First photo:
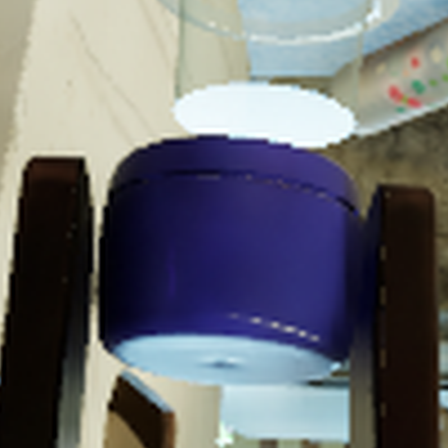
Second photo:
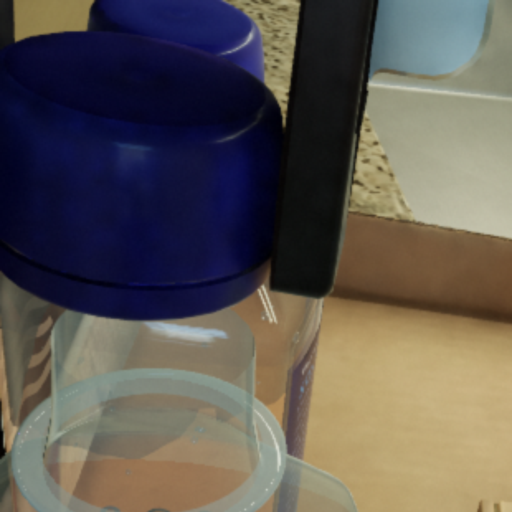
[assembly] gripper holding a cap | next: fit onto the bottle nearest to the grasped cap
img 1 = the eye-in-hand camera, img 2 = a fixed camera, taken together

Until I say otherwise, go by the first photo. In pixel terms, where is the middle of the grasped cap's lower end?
(236, 183)

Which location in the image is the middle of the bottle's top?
(264, 119)

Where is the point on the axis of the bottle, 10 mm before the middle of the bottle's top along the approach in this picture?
(258, 195)

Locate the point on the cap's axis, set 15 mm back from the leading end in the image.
(226, 303)

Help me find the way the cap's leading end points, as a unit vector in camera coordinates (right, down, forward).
[0.05, -0.93, 0.37]

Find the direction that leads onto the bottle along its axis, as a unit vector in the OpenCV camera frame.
[0.06, -0.95, 0.31]

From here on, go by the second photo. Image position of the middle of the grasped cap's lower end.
(137, 255)

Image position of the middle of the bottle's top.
(157, 339)

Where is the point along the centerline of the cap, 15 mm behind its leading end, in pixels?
(140, 137)

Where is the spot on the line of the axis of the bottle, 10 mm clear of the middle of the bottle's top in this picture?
(157, 271)

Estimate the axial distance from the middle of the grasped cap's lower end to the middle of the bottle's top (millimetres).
10

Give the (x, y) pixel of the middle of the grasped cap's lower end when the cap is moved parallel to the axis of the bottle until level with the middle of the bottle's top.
(138, 320)

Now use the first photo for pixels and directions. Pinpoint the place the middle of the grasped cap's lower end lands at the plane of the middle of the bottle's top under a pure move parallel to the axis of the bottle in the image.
(242, 108)

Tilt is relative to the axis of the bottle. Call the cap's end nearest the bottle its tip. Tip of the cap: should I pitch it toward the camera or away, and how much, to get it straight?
Toward, 4°

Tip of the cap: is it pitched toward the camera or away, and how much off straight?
Away, 4°

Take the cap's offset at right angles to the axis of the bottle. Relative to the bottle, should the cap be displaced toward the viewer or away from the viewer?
Away from the viewer

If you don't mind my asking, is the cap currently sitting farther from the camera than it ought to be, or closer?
closer

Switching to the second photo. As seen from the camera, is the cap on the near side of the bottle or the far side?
far

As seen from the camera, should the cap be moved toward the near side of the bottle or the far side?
near

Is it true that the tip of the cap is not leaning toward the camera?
No

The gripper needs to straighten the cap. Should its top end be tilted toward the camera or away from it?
toward
